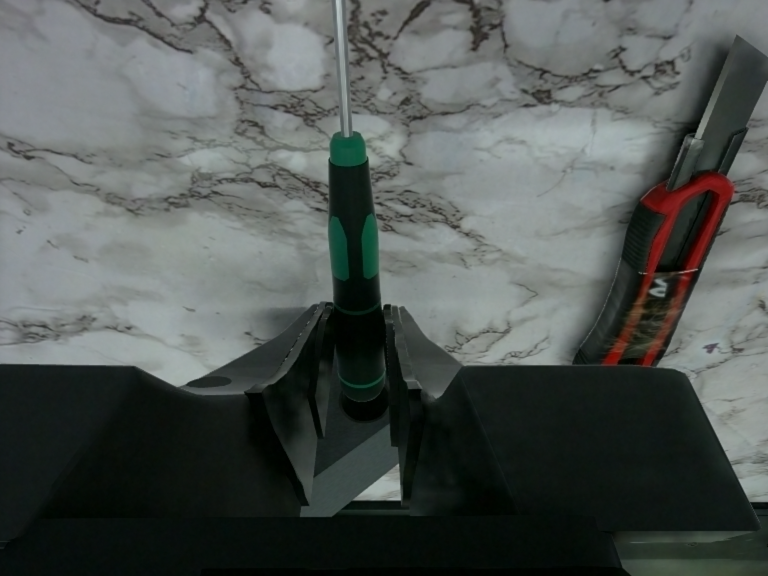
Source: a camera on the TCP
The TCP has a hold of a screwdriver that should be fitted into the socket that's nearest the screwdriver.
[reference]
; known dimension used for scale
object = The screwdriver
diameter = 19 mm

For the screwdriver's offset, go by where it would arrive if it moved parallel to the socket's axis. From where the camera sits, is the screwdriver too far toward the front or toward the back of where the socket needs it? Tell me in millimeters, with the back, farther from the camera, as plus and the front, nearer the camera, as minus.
+2.0 mm

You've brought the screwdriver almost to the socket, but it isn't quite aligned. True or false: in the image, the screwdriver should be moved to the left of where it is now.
False

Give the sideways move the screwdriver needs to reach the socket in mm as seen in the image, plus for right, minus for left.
+0.7 mm
